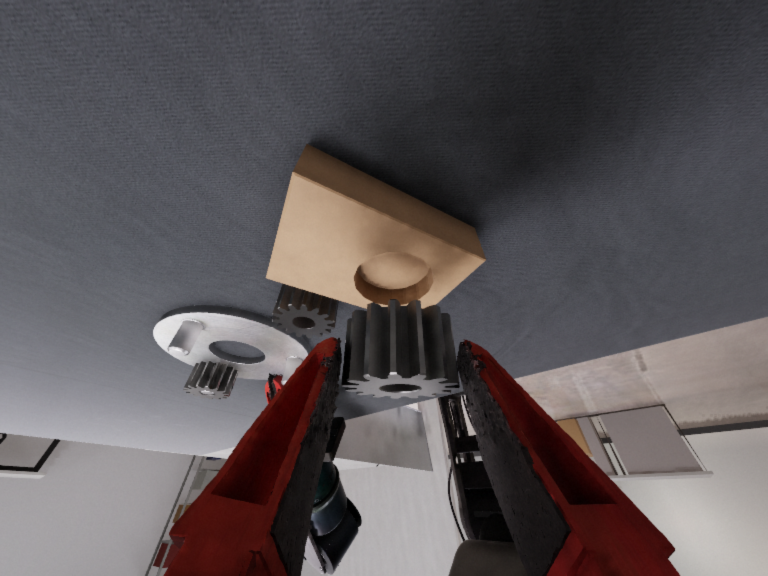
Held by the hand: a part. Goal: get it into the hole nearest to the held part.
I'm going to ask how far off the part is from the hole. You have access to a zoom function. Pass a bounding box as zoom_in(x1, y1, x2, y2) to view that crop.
zoom_in(270, 110, 590, 430)
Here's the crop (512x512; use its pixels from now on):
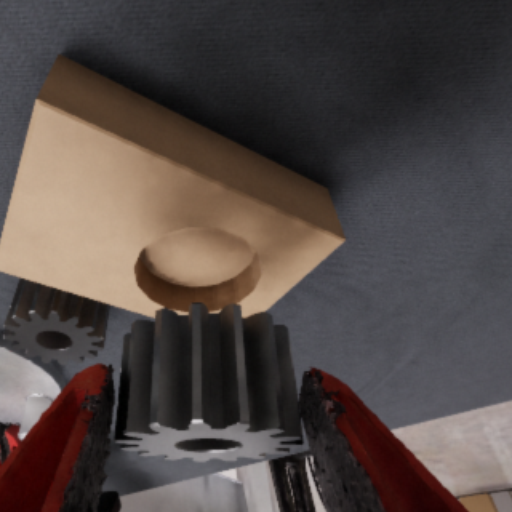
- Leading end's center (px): [206, 342]
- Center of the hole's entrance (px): [197, 275]
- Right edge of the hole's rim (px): [261, 272]
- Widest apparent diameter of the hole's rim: 126 px
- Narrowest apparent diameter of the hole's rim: 85 px
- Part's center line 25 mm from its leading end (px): [208, 443]
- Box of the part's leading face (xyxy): [124, 301, 289, 370]
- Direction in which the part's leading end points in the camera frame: [0.01, -0.84, 0.53]
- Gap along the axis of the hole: 36.7 mm
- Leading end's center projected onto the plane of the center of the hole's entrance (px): [202, 243]
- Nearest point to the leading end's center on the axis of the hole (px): [200, 370]
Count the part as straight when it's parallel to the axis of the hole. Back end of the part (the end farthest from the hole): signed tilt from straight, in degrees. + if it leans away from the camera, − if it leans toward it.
8°
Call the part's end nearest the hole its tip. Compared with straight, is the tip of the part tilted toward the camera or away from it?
The tip is tilted 8° toward the camera.
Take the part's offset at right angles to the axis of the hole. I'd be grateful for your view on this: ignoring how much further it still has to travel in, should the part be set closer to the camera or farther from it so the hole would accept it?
farther
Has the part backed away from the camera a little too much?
No
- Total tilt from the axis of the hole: 8°
